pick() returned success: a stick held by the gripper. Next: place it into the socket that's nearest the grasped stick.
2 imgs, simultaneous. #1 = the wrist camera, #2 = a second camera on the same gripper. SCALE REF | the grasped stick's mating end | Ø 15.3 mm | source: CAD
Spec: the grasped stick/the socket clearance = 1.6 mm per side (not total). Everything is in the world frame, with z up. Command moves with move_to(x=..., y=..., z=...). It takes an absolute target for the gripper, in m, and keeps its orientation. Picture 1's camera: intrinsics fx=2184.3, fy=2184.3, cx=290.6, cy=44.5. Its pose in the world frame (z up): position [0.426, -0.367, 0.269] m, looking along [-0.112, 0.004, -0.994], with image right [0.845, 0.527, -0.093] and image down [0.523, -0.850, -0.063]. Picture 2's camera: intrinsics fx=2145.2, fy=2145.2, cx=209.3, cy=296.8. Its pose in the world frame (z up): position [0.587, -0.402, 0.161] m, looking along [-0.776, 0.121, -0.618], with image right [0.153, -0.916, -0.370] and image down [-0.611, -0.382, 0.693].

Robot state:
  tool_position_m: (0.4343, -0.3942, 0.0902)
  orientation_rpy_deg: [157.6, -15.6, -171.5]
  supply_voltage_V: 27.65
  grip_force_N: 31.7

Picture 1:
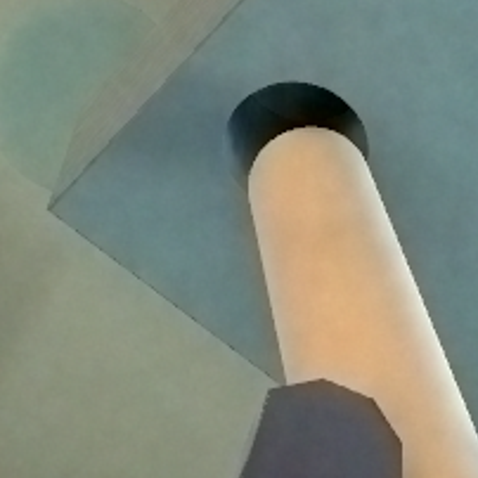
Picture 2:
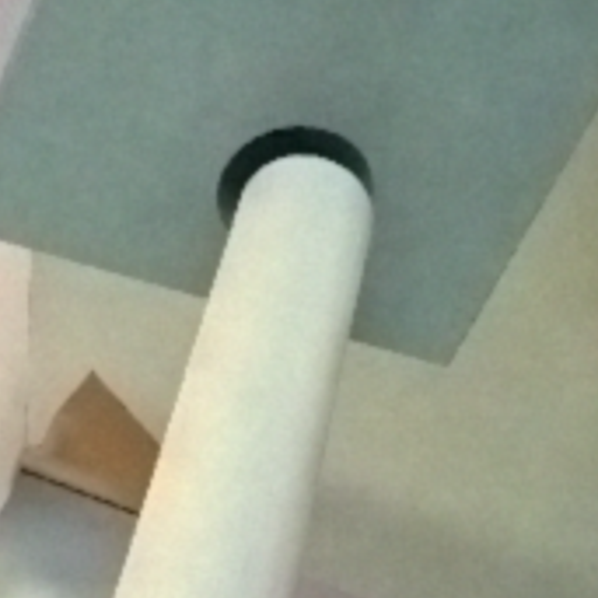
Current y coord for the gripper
-0.3942
